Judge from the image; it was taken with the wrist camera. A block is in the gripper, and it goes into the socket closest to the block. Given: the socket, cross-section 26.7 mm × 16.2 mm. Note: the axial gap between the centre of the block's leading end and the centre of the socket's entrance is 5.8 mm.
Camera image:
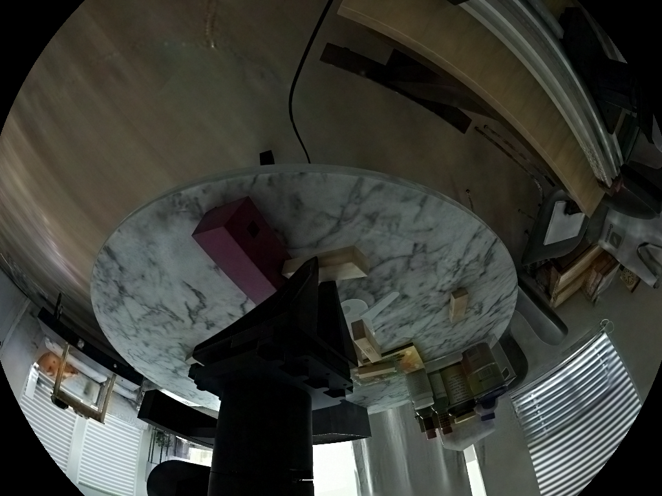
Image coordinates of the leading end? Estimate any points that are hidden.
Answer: [291, 273]
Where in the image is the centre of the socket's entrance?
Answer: [286, 273]
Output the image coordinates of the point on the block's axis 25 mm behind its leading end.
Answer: [311, 269]
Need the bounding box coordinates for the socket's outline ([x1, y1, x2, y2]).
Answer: [276, 257, 296, 288]
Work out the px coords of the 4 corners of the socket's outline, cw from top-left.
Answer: [283, 257], [296, 275], [290, 288], [276, 270]
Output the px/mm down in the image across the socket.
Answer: 1.1
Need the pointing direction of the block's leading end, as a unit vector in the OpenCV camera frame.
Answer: [-0.79, 0.18, 0.58]
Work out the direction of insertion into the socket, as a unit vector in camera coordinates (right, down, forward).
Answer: [-0.88, 0.10, 0.46]
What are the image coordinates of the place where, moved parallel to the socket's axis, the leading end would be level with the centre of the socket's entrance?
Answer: [286, 273]
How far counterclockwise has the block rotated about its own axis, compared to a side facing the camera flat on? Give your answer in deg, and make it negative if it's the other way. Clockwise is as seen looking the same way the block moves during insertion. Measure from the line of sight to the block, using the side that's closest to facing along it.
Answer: -33
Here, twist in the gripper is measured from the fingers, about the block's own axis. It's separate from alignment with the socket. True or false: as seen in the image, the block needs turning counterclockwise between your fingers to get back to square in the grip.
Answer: False
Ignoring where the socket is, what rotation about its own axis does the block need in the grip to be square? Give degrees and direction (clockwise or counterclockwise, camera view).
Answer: 14° clockwise
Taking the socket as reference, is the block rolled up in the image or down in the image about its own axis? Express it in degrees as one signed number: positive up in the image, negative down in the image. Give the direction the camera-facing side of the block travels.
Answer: -13
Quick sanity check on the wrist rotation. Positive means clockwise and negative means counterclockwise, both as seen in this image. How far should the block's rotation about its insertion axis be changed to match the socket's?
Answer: 13°
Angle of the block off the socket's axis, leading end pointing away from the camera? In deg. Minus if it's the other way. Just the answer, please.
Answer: 9
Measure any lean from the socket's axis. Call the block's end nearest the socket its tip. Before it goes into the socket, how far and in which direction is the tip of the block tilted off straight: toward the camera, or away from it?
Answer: 9° away from the camera
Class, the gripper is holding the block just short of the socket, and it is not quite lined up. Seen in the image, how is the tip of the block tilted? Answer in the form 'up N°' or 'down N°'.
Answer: down 4°
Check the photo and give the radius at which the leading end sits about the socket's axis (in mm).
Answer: 0.2
